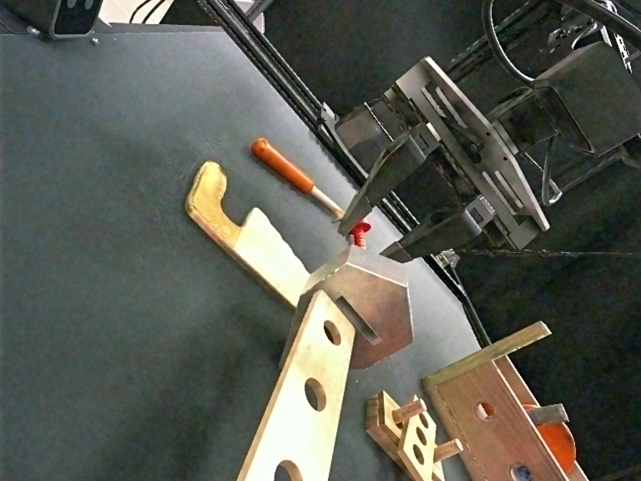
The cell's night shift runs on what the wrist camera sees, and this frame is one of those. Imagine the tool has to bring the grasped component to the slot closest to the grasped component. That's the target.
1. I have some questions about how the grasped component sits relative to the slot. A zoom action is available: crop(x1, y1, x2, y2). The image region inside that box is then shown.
crop(210, 201, 490, 481)
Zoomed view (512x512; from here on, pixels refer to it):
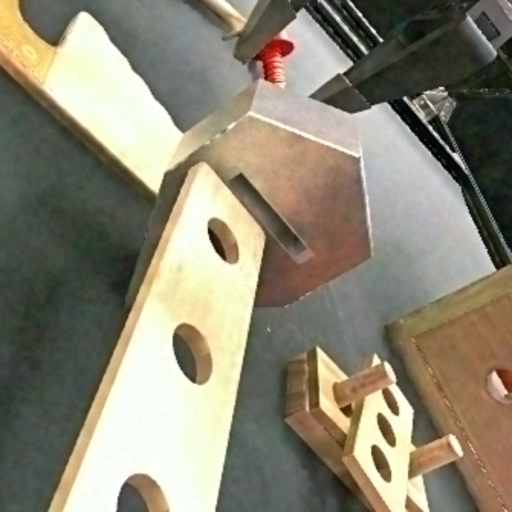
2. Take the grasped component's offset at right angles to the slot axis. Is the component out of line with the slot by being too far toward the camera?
Yes
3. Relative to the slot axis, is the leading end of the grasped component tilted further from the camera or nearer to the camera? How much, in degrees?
Nearer, 3.4 degrees
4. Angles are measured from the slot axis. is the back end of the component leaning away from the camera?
yes
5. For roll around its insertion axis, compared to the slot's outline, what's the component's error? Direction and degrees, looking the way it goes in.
Clockwise 2.3°
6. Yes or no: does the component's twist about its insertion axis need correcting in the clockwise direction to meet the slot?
No
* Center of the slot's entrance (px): [267, 215]
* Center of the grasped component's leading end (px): [228, 199]
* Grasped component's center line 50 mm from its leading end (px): [191, 328]
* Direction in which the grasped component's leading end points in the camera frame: [0.19, -0.38, 0.90]
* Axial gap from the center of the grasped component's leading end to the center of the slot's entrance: 2.3 mm
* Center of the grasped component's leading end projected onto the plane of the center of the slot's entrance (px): [230, 195]
